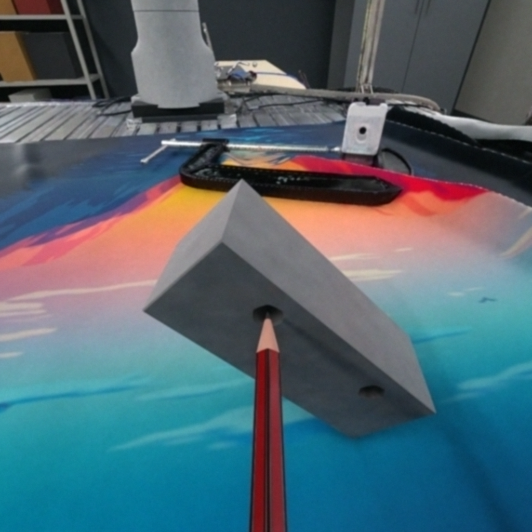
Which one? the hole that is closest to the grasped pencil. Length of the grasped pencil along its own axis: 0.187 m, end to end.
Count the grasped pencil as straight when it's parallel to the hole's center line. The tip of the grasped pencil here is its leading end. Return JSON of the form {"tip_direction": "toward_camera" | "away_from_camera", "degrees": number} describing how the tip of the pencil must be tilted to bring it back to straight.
{"tip_direction": "toward_camera", "degrees": 7}
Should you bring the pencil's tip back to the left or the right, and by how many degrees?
The right, 4°
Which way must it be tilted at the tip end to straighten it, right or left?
right
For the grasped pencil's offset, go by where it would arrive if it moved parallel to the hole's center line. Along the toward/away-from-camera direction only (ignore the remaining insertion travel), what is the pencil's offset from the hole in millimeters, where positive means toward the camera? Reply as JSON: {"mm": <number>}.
{"mm": 4.1}
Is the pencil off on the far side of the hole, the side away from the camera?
No
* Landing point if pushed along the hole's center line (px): (268, 307)
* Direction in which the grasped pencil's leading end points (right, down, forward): [0.00, -0.53, 0.85]
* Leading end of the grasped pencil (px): (267, 312)
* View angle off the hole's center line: 48°
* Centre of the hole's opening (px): (267, 316)
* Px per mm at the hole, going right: 2.9
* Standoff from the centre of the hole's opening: 2.1 mm
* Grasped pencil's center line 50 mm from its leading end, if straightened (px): (249, 492)
